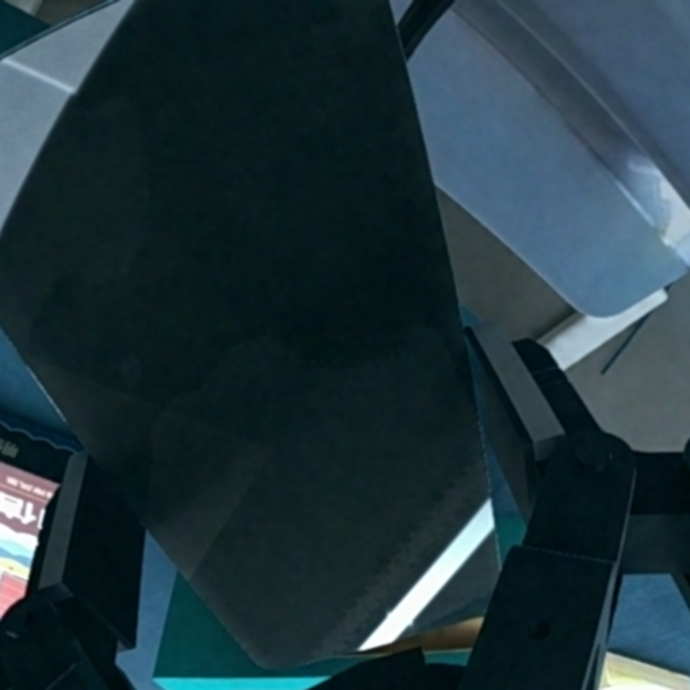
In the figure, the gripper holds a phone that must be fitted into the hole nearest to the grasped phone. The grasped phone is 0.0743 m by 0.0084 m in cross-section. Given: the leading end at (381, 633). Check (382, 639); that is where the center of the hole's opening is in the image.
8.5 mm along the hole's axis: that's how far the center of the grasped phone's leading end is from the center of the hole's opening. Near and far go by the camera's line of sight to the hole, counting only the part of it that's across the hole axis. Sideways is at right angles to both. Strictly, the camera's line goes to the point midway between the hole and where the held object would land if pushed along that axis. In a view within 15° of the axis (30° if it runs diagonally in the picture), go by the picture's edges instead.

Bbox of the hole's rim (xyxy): [264, 616, 508, 658]
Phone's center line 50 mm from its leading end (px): (333, 529)
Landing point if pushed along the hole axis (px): (387, 646)
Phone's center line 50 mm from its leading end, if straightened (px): (335, 536)
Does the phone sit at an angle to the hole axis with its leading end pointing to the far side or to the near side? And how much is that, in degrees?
Near side, 2 degrees
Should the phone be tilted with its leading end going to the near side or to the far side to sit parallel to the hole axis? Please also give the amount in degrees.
Far side, 2 degrees
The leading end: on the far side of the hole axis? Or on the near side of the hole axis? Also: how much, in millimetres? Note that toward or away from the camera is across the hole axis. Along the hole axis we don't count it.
Near side, 2.8 mm
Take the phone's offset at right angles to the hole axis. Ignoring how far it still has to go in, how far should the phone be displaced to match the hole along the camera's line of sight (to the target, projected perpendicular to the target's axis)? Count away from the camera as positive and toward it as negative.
+2.8 mm
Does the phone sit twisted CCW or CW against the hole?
It sits twisted 13° CCW.
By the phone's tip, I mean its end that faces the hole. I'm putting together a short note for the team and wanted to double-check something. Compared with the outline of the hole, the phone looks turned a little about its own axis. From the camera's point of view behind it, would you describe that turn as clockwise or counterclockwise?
Counterclockwise
